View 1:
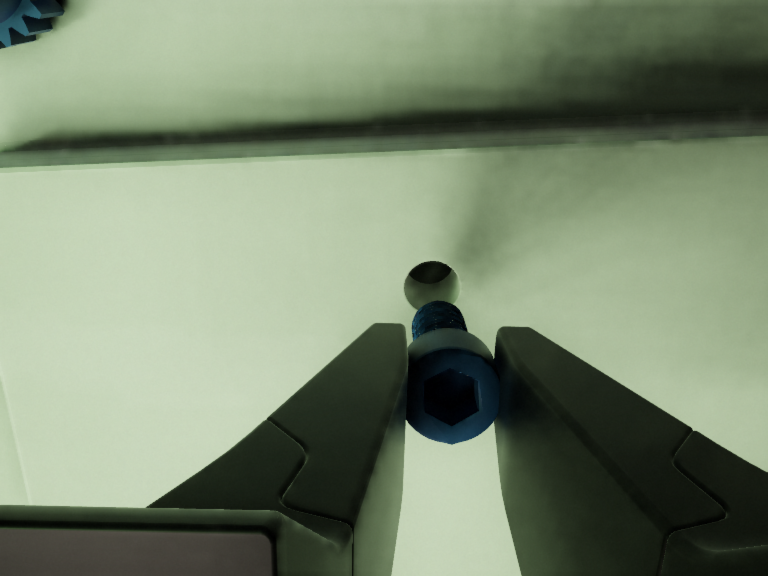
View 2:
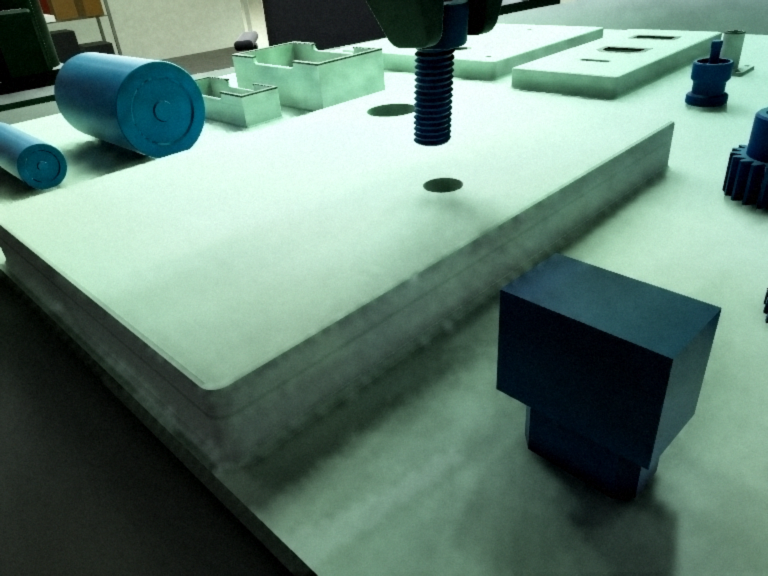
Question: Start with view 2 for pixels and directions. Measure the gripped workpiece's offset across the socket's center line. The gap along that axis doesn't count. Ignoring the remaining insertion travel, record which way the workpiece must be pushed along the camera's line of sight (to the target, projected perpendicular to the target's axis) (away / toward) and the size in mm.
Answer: Toward, 1.2 mm

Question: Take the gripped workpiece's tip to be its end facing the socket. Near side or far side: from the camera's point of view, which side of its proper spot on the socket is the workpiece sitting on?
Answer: Far side

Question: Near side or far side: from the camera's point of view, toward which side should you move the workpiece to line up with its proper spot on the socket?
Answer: Near side

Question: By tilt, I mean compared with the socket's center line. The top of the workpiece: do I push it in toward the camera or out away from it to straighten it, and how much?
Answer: Out away from the camera, 3 degrees

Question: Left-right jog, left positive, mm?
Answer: -2.1 mm

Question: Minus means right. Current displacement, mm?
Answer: 2.1 mm

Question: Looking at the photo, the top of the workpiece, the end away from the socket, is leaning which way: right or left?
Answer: right
